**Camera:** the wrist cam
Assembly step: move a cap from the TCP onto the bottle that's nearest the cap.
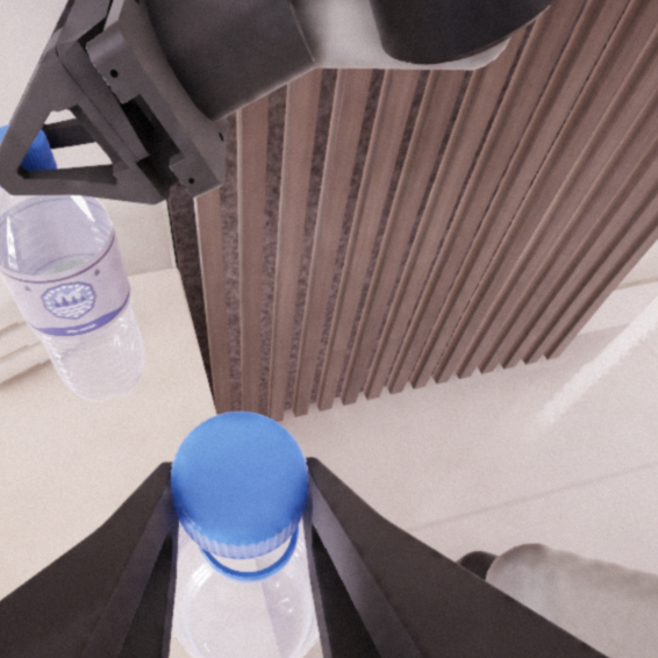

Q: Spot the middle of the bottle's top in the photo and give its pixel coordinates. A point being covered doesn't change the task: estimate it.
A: (247, 512)
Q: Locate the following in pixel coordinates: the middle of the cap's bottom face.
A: (239, 490)
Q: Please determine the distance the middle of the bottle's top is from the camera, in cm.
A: 14.1 cm
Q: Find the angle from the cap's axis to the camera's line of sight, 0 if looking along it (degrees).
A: 16.8 deg
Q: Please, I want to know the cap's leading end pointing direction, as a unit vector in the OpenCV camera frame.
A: [0.01, 0.51, 0.86]
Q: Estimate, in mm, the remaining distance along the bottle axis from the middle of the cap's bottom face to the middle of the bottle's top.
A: 23.9 mm
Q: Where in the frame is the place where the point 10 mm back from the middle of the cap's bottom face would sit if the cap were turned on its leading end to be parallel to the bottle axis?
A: (239, 473)
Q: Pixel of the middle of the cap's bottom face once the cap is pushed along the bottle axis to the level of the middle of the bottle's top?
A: (240, 523)
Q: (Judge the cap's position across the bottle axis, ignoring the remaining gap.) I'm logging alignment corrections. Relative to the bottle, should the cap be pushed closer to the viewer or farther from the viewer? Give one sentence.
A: It should be pushed farther from the viewer.
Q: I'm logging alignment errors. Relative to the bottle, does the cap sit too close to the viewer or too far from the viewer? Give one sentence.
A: It sits too close to the viewer.
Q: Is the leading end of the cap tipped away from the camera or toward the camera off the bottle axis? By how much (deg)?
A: away, 3.9 deg
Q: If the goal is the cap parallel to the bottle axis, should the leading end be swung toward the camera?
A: yes
